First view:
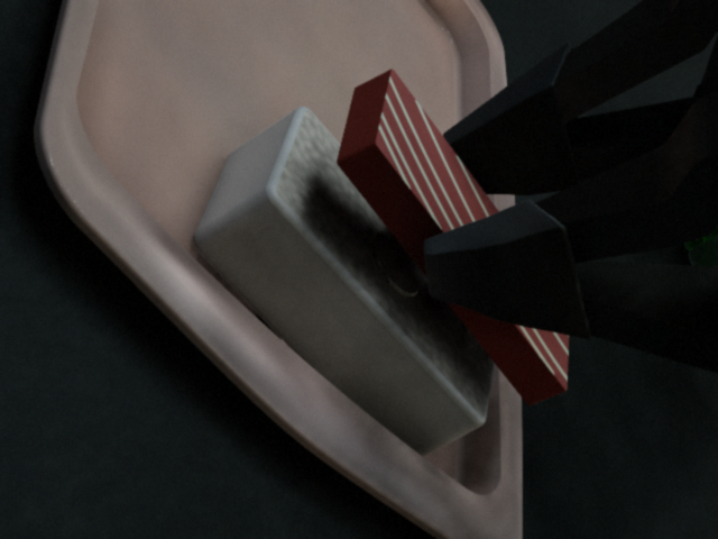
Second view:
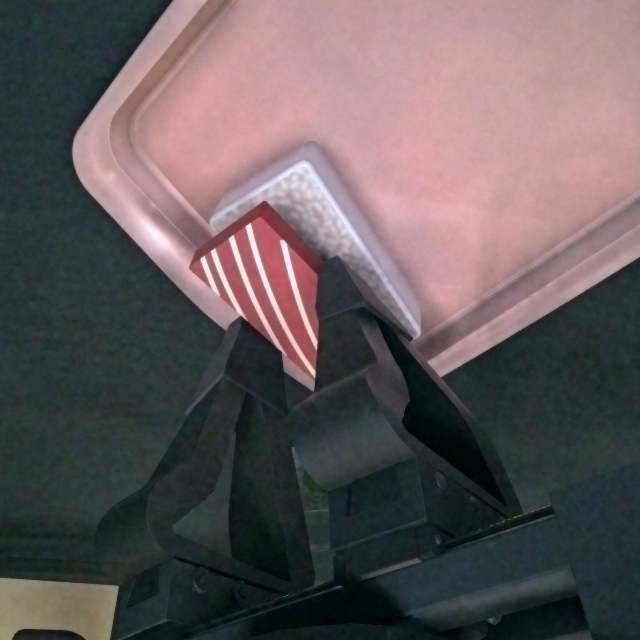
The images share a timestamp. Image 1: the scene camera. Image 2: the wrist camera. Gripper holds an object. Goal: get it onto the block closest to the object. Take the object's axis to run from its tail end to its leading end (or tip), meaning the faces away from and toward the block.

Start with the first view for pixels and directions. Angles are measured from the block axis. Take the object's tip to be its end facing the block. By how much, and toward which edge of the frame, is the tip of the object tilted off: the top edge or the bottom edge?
6° toward the top edge
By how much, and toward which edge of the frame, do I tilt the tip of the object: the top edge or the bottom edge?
6° toward the bottom edge
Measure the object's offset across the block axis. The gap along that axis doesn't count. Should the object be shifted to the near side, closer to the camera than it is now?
No
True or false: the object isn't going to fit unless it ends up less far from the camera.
False
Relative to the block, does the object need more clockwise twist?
Yes.
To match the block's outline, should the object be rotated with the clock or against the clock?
with
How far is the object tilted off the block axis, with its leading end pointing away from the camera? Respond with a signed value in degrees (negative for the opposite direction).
-1
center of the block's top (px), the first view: (397, 262)
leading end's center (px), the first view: (442, 248)
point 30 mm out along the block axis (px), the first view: (512, 193)
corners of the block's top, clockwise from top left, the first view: (307, 99), (503, 325), (488, 427), (274, 188)
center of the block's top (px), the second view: (318, 282)
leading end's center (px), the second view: (312, 307)
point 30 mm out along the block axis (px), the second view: (307, 334)
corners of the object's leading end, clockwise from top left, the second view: (195, 250), (263, 197), (417, 358), (351, 393)
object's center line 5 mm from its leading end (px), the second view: (311, 317)
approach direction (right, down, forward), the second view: [0.10, -0.54, 0.84]
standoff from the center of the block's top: 11.0 mm
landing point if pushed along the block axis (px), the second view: (316, 289)
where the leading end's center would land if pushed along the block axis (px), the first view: (401, 273)
